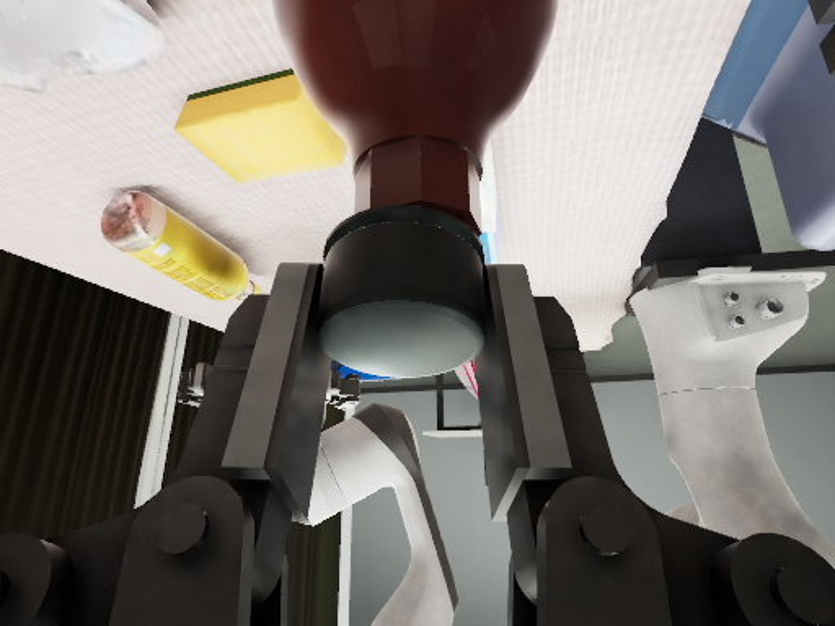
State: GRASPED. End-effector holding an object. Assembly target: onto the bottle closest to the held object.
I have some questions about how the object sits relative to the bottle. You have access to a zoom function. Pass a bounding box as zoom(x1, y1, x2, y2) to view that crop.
zoom(270, 140, 530, 400)
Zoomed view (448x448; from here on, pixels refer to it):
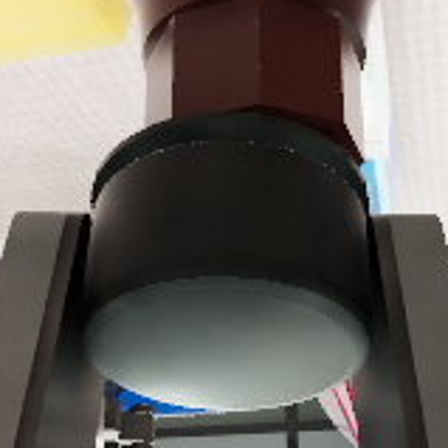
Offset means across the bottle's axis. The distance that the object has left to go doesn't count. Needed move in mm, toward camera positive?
1.7 mm
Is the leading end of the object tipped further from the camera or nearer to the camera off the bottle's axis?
Further
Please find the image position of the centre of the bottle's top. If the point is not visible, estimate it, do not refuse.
(254, 162)
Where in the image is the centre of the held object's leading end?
(230, 209)
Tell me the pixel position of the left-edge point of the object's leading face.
(93, 207)
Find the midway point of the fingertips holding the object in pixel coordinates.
(227, 318)
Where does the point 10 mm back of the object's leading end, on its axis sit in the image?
(228, 287)
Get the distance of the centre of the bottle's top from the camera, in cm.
8.8 cm
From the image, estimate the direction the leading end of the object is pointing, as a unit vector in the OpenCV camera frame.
[0.01, -0.86, 0.51]
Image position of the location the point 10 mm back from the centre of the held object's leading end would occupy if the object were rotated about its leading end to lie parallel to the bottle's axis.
(230, 297)
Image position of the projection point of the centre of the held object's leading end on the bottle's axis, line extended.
(255, 202)
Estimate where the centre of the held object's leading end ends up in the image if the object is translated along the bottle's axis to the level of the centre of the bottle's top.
(230, 169)
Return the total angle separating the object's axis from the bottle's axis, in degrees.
13.5
